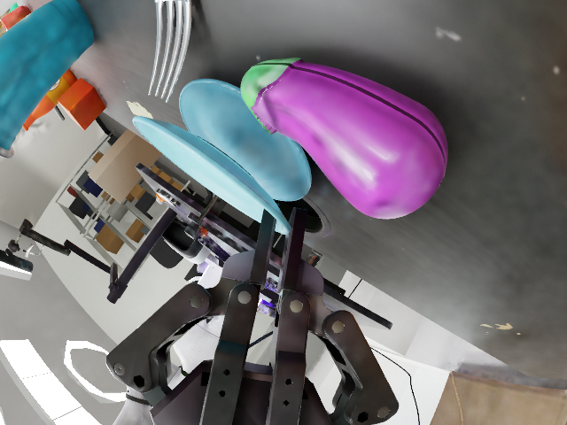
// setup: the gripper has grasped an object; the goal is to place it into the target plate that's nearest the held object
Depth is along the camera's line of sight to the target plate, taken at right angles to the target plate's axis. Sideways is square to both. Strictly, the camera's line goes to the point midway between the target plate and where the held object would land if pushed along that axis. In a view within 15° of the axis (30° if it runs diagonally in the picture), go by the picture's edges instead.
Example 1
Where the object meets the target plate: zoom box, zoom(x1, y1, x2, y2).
zoom(130, 0, 430, 300)
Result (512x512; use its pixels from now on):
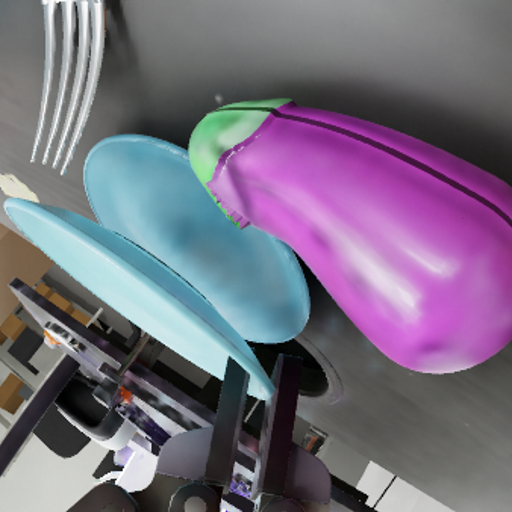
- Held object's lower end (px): (155, 278)
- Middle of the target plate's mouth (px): (183, 251)
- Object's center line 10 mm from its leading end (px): (135, 305)
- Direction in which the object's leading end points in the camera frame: [0.54, -0.82, 0.16]
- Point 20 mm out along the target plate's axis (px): (147, 292)
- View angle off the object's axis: 79.6°
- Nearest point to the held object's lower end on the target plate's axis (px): (147, 292)
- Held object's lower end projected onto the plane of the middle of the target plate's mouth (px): (194, 234)
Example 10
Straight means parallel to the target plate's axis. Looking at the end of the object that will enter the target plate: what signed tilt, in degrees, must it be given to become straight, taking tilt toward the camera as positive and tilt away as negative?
-9.4°
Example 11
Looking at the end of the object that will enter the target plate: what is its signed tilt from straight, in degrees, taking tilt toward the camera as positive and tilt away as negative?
9.4°
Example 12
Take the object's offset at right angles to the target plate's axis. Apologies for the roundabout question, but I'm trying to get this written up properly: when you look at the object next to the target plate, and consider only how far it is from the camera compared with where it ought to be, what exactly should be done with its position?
Move it farther from the camera
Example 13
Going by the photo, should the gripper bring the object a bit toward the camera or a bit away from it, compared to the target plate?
A bit away from the camera, 15.6 mm.
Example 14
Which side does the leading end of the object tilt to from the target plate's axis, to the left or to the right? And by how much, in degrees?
Left, 3.9°
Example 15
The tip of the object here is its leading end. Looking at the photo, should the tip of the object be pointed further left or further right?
It should be pointed further right.
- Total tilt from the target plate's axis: 10.1°
